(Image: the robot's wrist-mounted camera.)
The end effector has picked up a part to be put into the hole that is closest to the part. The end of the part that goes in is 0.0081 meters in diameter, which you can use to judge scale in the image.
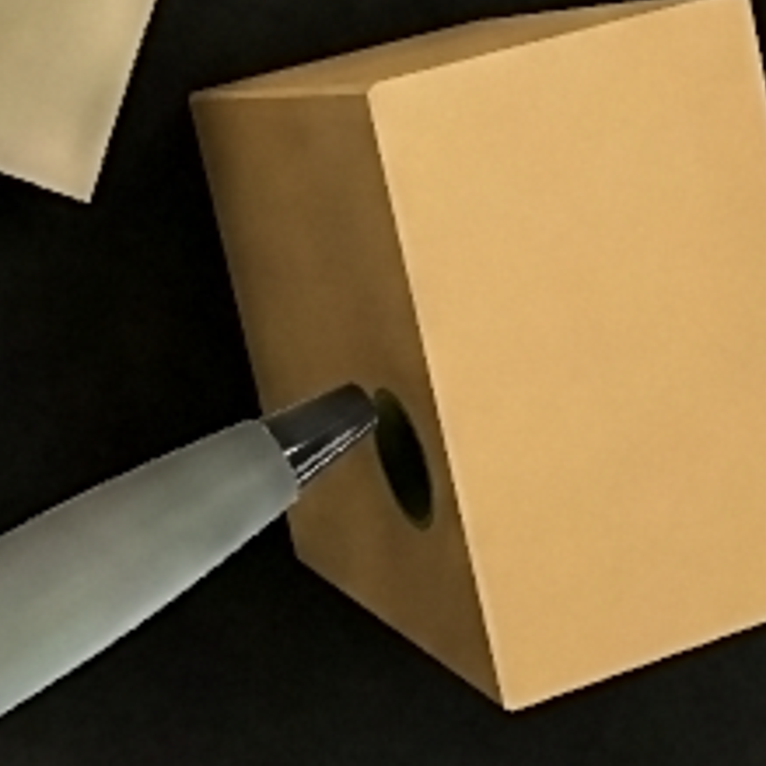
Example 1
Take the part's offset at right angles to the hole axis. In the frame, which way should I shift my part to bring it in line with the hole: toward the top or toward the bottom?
bottom
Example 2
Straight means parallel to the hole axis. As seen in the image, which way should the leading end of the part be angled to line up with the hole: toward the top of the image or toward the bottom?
bottom
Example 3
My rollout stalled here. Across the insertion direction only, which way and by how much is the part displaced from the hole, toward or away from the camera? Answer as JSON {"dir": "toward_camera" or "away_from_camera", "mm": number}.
{"dir": "toward_camera", "mm": 4}
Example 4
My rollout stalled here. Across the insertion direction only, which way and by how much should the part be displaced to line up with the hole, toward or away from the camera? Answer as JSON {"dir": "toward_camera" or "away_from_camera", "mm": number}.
{"dir": "away_from_camera", "mm": 4}
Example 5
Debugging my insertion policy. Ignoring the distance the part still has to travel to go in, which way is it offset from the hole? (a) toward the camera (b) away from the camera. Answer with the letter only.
a
